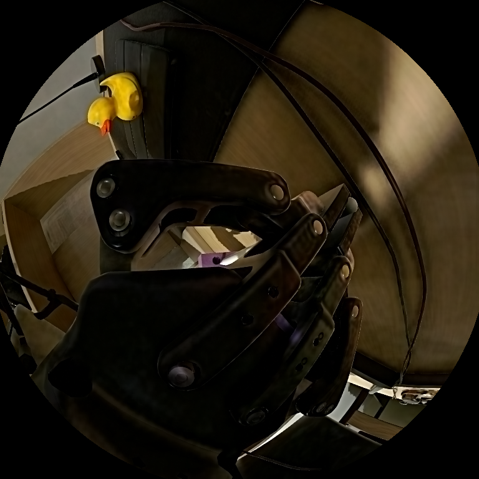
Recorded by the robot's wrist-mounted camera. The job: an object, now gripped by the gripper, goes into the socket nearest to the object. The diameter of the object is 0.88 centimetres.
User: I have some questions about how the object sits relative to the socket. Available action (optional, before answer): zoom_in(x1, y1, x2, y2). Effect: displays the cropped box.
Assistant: zoom_in(170, 220, 270, 320)
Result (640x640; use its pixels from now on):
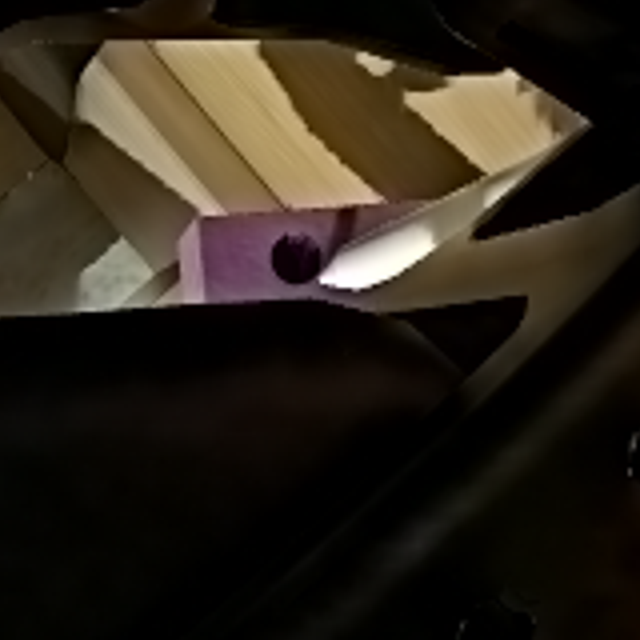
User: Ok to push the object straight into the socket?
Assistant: Not yet. Tilt the object's rear end 9° left and 4° toward the bottom of the picture, pivoting on its leading end. Shift the object 4.8 mm left and 4.3 mm toward the top of the picture. Then slide it straight in.
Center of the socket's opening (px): (296, 258)
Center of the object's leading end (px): (321, 279)
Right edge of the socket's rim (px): (322, 260)
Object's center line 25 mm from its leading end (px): (373, 258)
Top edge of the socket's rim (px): (297, 232)
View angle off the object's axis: 24°
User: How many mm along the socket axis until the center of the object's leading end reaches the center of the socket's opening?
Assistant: Can't tell exactly when looking along the axis: roughly 0 to 19 mm. A side view would settle it.
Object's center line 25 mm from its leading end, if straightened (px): (352, 266)
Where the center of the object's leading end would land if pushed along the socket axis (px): (319, 280)
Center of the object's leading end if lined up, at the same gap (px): (298, 257)
